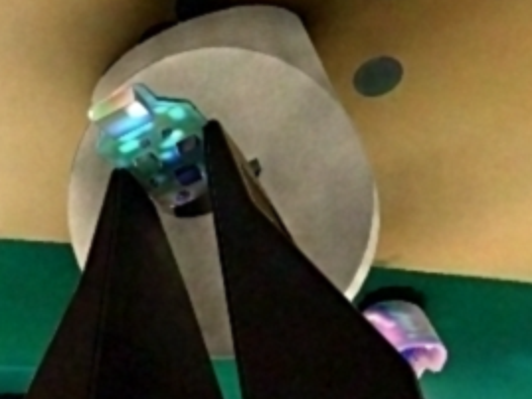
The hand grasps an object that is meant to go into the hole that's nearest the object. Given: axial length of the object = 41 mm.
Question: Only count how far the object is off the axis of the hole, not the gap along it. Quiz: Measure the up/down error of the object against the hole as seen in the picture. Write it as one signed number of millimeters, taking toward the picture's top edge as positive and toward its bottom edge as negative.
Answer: -1.9 mm

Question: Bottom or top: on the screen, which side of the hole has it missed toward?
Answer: bottom

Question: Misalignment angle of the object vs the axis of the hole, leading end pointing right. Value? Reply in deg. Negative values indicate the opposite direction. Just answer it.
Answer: 14

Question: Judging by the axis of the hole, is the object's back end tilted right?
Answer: No

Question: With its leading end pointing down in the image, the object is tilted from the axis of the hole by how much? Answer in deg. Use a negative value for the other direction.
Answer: 18

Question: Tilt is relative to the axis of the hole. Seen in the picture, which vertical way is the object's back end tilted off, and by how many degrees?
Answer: Up, 18°
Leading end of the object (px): (209, 191)
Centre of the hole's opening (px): (212, 194)
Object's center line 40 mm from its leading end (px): (113, 99)
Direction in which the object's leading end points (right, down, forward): [0.49, 0.54, 0.69]
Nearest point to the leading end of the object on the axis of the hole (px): (193, 182)
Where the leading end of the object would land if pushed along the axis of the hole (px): (227, 202)
